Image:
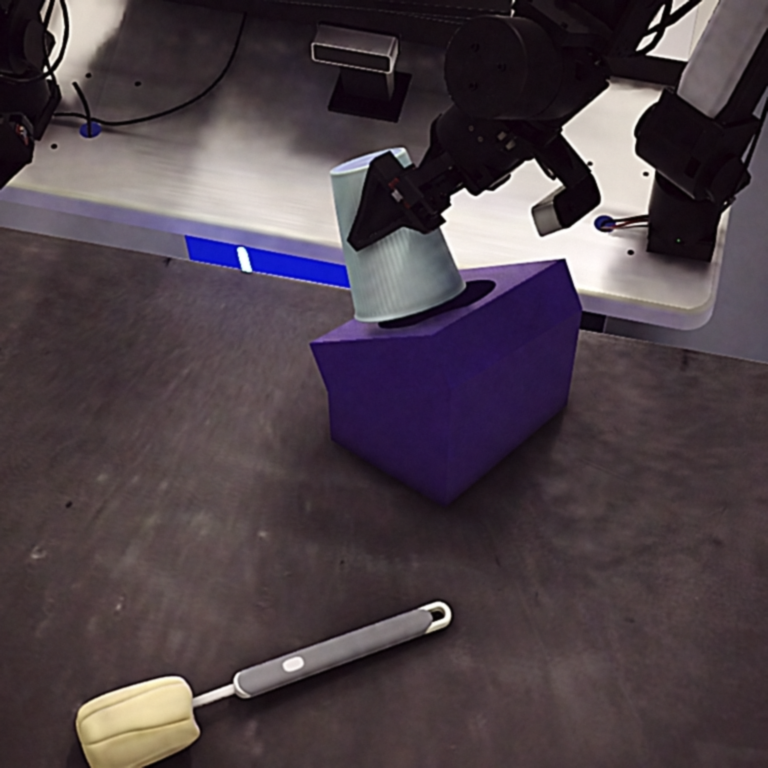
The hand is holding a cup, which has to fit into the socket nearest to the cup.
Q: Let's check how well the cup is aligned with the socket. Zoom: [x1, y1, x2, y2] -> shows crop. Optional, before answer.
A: [240, 70, 520, 350]
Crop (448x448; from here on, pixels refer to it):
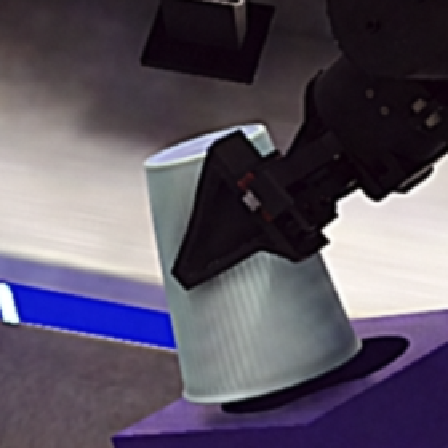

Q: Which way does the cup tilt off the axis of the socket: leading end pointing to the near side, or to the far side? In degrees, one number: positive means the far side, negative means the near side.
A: 1

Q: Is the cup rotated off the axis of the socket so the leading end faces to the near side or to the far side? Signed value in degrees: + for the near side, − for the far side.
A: -1

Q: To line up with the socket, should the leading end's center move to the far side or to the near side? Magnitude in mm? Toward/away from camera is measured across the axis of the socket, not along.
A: Hard to tell from this view: probably between 4 mm to the near side and 11 mm to the far side. A closer look or another angle would help.

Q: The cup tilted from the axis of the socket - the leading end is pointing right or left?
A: Left

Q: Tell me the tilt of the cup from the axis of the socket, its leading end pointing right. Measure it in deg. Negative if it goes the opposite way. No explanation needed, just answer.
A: -3

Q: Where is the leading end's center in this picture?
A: (273, 371)

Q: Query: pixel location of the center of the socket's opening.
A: (315, 373)

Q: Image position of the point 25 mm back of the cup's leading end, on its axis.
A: (258, 318)

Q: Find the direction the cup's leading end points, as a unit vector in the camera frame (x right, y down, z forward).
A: [0.29, 0.92, 0.27]

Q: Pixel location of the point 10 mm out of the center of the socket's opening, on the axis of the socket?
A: (308, 353)

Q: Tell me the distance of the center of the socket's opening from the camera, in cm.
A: 111.8 cm

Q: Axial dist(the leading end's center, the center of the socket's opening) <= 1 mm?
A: No

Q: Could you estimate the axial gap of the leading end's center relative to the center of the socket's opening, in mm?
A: 8

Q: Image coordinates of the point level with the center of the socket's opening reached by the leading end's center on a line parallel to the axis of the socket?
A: (280, 388)

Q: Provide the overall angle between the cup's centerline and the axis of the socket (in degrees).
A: 3
